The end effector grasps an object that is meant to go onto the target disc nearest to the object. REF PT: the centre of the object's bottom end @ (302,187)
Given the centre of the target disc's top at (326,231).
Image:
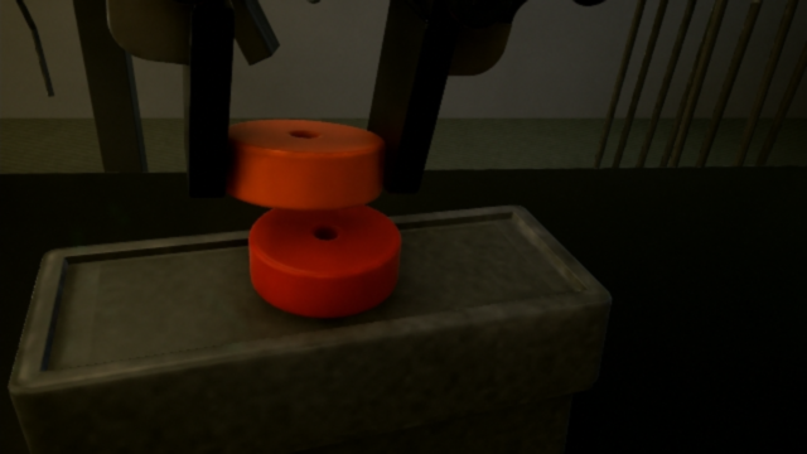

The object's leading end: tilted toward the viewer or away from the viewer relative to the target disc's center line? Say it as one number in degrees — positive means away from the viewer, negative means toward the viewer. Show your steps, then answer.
Leading end at (302,187)
10 mm back along its center line: (304,141)
If it were straight, that would be at (302,144)
The difference has a component of 3.5 px away from the viewer
At about 1.9 px/mm, that's 3.5 / 1.9 = 1.8 mm
Its top leans asin(1.8 / 10) = 10° that way, so its leading end points toward the viewer
Answer: -10
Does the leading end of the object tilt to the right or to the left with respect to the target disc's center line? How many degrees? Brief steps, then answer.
Leading end at (302,187)
10 mm back along its center line: (304,141)
If it were straight, that would be at (302,144)
The difference has a component of 2.1 px to the right
At about 4.87 px/mm, that's 2.1 / 4.87 = 0.4 mm
Its top leans asin(0.4 / 10) = 2° that way, so its leading end points to the left
Answer: left, 2 degrees
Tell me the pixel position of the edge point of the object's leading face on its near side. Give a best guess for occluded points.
(301,212)
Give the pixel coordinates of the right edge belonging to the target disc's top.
(401,231)
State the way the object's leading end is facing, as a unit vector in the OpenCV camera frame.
[-0.09, 0.94, 0.33]
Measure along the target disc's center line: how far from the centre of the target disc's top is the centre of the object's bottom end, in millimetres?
11.0 mm
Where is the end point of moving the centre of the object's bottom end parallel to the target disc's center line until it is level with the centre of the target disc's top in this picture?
(303,231)
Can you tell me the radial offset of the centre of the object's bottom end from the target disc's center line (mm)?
5.1 mm
